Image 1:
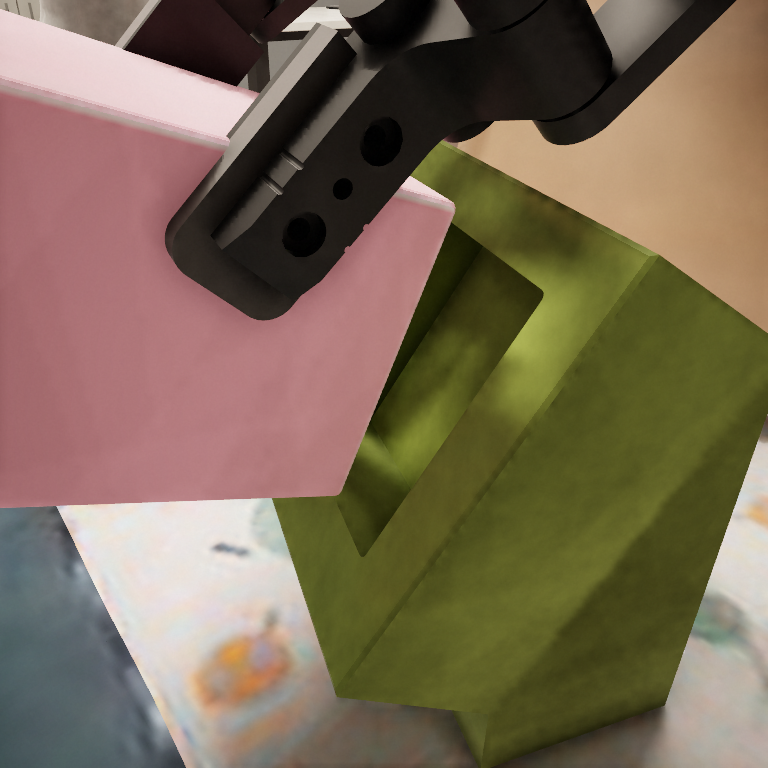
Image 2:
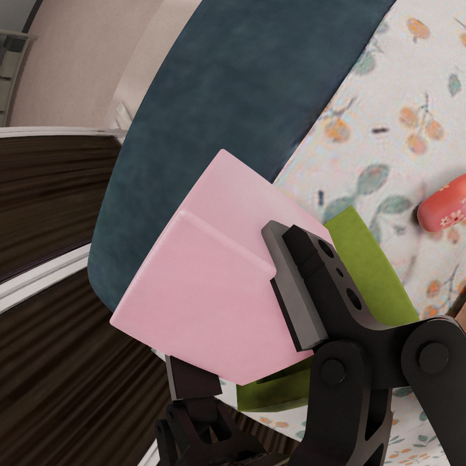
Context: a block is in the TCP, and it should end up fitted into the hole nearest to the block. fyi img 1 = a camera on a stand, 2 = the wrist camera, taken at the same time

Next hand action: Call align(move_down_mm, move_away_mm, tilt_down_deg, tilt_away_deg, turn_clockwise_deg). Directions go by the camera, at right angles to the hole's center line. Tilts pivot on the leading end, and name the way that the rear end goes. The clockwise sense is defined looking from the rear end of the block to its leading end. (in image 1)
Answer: align(6.8, -4.4, -15, 8, 0)
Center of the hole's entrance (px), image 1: [386, 352]
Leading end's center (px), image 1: [317, 287]
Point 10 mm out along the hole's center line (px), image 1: [351, 336]
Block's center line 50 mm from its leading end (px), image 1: [76, 251]
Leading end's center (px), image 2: [289, 309]
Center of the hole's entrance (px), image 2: [297, 316]
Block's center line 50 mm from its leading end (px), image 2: [202, 258]
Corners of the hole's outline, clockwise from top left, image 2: [247, 296], [332, 245], [372, 341], [256, 384]
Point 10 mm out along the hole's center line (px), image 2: [288, 310]
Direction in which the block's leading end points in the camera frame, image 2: [0.81, 0.54, 0.24]
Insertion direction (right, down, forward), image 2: [0.69, 0.53, 0.50]
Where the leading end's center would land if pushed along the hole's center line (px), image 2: [308, 320]
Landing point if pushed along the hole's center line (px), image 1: [390, 321]
